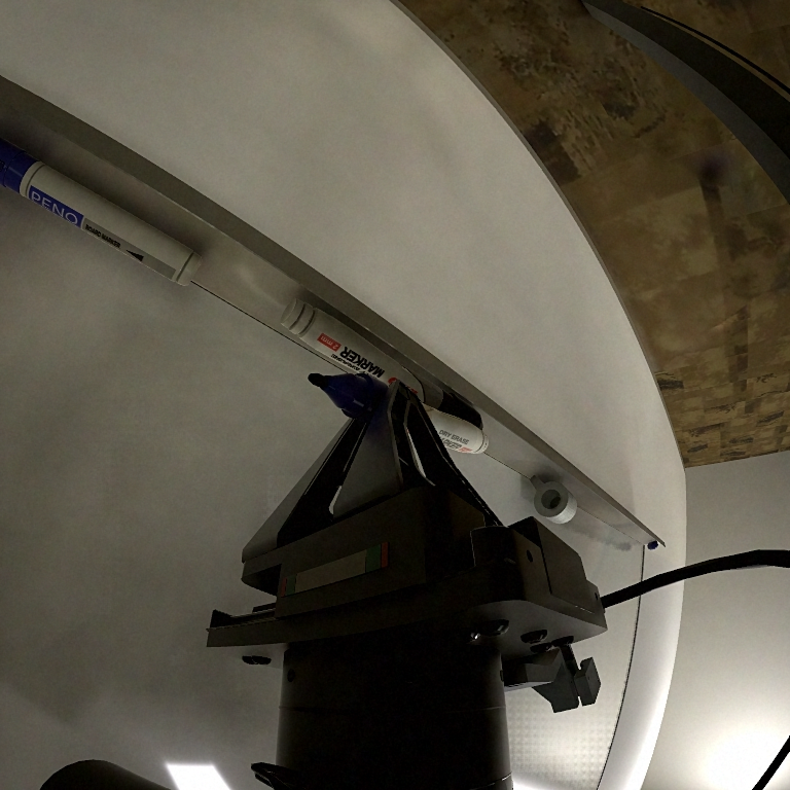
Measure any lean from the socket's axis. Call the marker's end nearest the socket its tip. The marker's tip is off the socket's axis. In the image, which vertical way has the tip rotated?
Up
